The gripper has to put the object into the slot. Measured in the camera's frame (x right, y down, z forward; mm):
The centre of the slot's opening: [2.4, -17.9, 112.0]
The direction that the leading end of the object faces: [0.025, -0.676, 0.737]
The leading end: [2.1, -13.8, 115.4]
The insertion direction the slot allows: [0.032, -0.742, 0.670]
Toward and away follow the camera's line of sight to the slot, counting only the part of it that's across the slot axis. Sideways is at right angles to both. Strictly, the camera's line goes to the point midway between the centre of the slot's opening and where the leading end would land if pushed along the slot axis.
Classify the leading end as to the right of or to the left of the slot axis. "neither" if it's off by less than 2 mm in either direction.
neither

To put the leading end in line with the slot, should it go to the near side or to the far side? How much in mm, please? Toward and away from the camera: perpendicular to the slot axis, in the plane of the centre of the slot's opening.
Near side, 5.2 mm

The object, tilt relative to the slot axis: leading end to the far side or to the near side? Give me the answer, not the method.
Far side

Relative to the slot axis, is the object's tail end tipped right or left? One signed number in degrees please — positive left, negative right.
0
